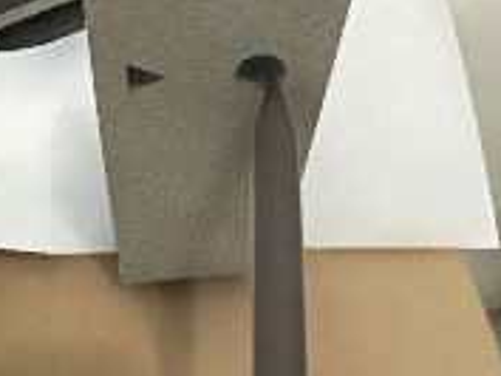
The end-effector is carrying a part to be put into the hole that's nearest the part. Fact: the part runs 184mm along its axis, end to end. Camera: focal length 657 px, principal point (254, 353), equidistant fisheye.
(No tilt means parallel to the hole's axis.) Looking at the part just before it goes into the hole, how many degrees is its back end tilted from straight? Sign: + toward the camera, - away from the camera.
-3°
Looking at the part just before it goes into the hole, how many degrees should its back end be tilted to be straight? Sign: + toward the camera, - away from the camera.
+3°
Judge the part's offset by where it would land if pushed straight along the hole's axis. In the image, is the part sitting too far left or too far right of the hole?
Right
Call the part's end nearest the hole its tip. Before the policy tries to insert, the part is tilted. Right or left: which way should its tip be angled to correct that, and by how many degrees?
Left, 8 degrees
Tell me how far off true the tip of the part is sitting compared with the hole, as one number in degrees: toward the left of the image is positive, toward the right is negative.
-8°
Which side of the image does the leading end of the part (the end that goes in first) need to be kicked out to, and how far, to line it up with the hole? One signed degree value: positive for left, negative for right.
8°
